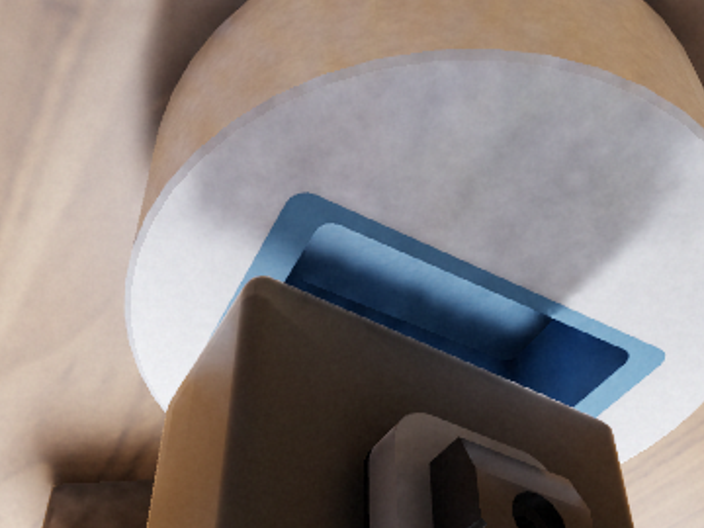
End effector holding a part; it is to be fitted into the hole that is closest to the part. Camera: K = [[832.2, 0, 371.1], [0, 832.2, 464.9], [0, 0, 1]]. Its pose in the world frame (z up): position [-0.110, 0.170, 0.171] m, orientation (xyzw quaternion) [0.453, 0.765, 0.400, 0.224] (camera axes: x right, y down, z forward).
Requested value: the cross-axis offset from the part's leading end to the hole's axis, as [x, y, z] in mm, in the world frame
[5.5, 12.7, 0.0]
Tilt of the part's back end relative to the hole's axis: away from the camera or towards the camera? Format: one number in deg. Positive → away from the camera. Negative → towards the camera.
0
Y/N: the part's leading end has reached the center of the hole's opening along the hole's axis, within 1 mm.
no
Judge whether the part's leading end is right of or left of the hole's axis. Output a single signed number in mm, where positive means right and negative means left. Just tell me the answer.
-7.3
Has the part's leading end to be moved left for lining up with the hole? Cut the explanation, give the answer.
no
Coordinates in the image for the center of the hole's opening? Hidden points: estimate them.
(439, 353)
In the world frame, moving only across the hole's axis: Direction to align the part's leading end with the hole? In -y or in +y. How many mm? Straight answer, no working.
+y, 12.7 mm
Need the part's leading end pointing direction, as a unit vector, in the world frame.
[-0.01, 0.01, -1.00]
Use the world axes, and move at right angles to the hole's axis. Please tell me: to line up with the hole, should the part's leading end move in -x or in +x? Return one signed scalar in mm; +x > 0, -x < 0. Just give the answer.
5.5
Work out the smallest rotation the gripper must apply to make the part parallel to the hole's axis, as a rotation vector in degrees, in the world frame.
[0, -1, 0]
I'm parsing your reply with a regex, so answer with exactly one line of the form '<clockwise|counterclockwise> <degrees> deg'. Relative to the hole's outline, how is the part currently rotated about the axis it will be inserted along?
clockwise 2 deg
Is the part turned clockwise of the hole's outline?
Yes.
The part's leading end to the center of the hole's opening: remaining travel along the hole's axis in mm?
21.0 mm
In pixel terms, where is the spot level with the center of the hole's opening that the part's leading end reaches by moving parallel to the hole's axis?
(390, 304)
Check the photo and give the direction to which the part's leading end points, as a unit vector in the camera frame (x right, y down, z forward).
[-0.01, -0.82, 0.57]
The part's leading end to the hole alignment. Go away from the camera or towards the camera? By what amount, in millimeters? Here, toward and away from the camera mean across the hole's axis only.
away, 11.8 mm
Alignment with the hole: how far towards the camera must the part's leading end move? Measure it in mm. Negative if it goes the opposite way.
-11.8
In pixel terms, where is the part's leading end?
(395, 410)
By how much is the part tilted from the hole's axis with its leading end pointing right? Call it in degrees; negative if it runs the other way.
1
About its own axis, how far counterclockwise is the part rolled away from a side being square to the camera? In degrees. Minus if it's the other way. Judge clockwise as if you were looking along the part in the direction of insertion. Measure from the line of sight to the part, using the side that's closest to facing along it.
-34
